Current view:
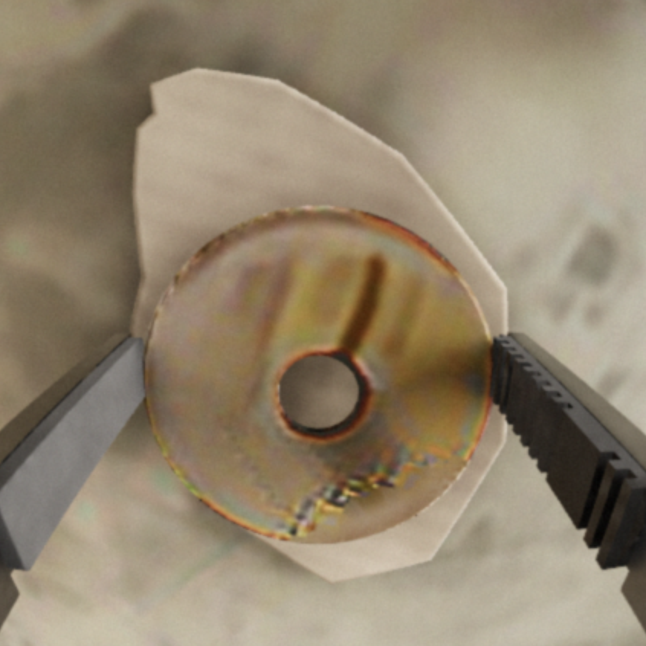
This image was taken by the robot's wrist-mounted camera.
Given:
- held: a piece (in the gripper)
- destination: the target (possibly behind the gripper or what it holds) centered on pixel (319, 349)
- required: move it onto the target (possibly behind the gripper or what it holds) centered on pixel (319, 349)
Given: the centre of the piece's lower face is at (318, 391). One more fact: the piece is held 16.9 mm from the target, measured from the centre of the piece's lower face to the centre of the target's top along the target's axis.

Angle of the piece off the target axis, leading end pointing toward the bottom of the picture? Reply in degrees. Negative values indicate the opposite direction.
0

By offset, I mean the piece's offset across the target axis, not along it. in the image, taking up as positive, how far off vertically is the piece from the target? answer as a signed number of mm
-4.3 mm

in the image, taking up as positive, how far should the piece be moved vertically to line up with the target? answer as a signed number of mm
+4.3 mm
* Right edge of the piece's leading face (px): (491, 388)
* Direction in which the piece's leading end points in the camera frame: [-0.05, -0.33, 0.94]
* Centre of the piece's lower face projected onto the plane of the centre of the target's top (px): (319, 368)
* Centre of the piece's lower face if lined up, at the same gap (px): (318, 370)
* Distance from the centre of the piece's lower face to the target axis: 4.4 mm
